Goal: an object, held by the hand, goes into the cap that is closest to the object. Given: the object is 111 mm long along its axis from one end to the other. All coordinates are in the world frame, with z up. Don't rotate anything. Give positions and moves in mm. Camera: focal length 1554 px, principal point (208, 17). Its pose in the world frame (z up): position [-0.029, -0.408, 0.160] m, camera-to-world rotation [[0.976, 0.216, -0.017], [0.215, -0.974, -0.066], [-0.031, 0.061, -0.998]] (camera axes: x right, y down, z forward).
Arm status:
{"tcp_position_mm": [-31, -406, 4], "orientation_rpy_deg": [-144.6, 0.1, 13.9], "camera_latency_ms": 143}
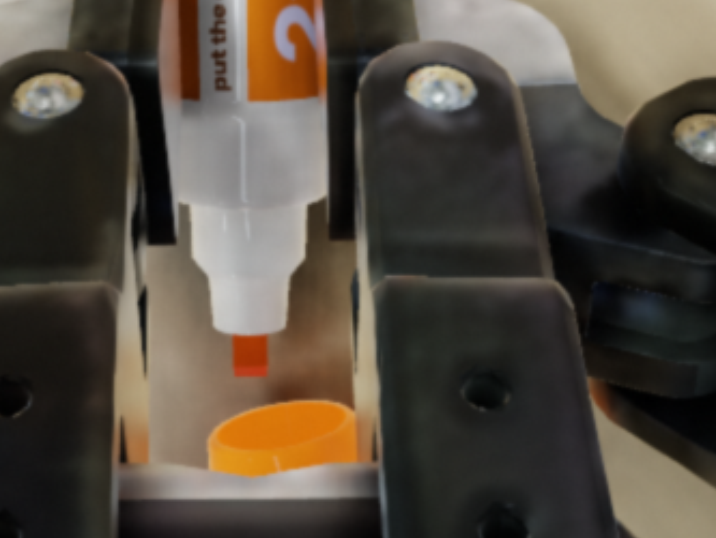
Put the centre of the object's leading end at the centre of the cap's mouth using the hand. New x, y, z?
[-27, -409, 7]
